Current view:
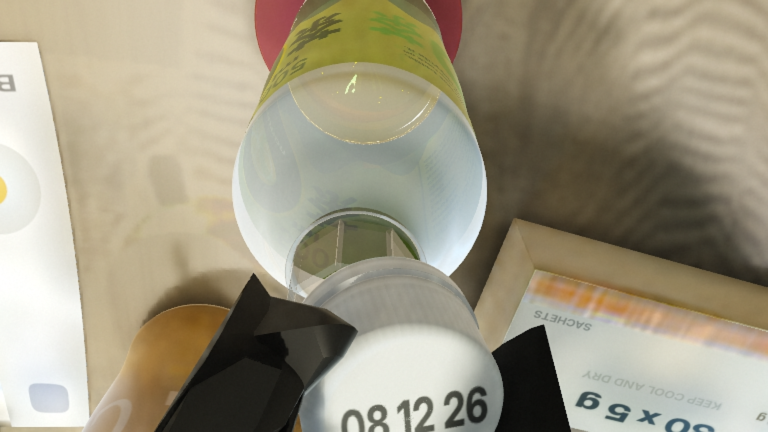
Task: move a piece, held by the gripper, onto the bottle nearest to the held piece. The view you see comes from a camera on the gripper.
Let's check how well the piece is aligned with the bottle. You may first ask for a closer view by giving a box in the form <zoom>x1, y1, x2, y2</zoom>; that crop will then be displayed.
<zoom>230, 82, 580, 432</zoom>
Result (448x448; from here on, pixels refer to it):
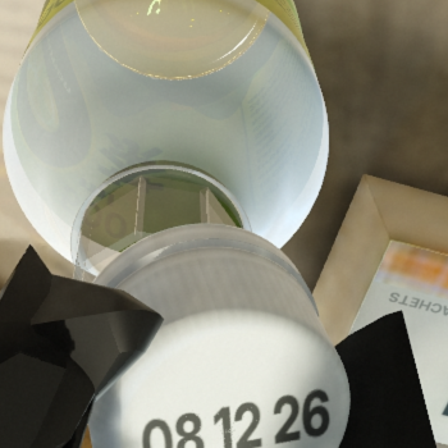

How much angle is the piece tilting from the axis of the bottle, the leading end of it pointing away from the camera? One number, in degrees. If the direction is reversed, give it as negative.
3

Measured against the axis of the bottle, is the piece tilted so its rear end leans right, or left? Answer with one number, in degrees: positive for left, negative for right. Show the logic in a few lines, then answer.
Leading end at x=192, y=329
20 mm back along its center line: x=225, y=424
If it were straight, that would be at x=194, y=432
The difference has a component of 31.3 px right
At about 8.78 px/mm, that's 31.3 / 8.78 = 3.6 mm
Its rear end leans asin(3.6 / 20) = 10° that way, so its leading end points left
Final answer: -10

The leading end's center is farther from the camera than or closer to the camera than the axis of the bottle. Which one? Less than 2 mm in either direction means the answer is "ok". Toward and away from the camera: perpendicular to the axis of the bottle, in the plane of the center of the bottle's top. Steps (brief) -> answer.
Leading end at x=192, y=329, bottle at x=156, y=311
Gap along the axis ≈ 8.5 mm
Pushed straight on, it lands at x=192, y=293
Its miss has a component of 18.6 px closer to the camera
Scale that way ≈ 5.93 px/mm
Offset = 18.6 / 5.93 = 3.1 mm
Final answer: closer

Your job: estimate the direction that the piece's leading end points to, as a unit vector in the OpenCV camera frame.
[-0.19, -0.39, 0.90]

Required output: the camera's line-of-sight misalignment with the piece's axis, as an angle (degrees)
34

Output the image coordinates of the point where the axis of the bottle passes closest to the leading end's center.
x=155, y=348
